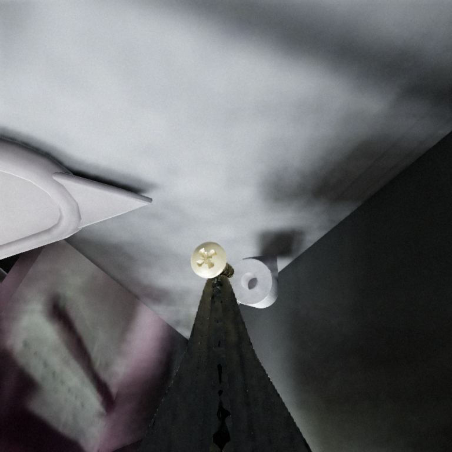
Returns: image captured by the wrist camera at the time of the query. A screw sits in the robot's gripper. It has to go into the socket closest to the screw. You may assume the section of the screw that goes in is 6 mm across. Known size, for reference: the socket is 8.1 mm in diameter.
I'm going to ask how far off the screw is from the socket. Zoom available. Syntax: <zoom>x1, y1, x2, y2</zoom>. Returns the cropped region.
<zoom>180, 230, 280, 330</zoom>
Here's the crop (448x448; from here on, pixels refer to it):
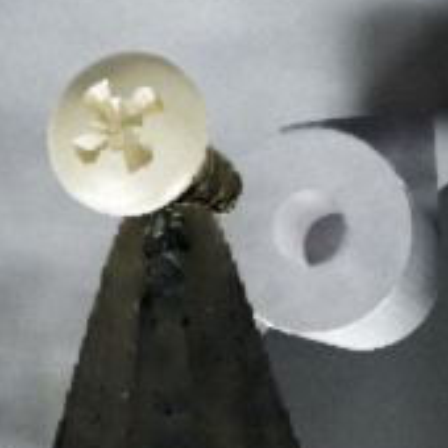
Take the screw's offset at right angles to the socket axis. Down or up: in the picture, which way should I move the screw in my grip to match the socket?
down
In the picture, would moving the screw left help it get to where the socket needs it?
No
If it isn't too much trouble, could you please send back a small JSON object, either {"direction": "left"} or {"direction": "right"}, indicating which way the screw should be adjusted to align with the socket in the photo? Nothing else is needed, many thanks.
{"direction": "right"}
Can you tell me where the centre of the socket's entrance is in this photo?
(310, 227)
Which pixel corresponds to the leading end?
(210, 187)
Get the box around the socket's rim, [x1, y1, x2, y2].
[273, 190, 347, 265]
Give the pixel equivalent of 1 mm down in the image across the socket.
9.3
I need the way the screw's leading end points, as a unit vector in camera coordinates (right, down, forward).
[0.25, 0.32, 0.91]
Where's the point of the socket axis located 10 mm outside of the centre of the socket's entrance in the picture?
(291, 214)
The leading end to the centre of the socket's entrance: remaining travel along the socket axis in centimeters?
Hard to tell when looking along the axis: about 1.60 to 3.00 cm. A look from the side would help.
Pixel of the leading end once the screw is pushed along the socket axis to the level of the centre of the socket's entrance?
(265, 221)
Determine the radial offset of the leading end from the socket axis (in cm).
0.50
